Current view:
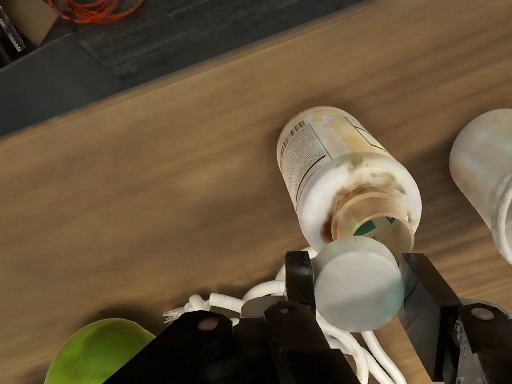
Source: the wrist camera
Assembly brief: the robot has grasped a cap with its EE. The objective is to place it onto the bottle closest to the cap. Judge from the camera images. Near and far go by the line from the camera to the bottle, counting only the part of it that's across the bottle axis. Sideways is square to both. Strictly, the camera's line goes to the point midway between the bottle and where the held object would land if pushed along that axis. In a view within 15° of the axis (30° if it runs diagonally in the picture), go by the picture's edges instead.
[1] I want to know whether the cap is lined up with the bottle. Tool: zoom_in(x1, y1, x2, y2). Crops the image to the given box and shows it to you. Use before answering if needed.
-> zoom_in(230, 140, 470, 380)
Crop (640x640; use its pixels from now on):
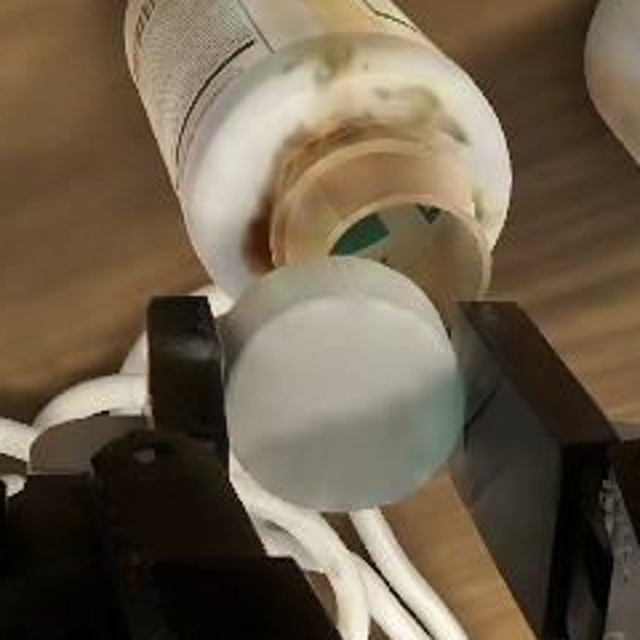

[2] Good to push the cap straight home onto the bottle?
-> Not yet. Swing the cap's back end 3 deg to the right and 8 deg away from the viewer, pivoting on its leading end. Move the cap 11.9 mm to the right and 3.7 mm toward the viewer. Then guide it straight on.
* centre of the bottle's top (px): [402, 278]
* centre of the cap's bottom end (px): [329, 363]
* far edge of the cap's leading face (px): [378, 455]
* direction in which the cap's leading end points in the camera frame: [0.03, -0.30, 0.95]
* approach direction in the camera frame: [-0.08, -0.39, 0.92]
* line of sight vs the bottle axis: 33 deg
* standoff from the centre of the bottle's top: 3.2 mm
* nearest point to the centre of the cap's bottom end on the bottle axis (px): [410, 292]
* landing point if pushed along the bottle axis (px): [322, 348]
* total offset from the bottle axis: 12.5 mm
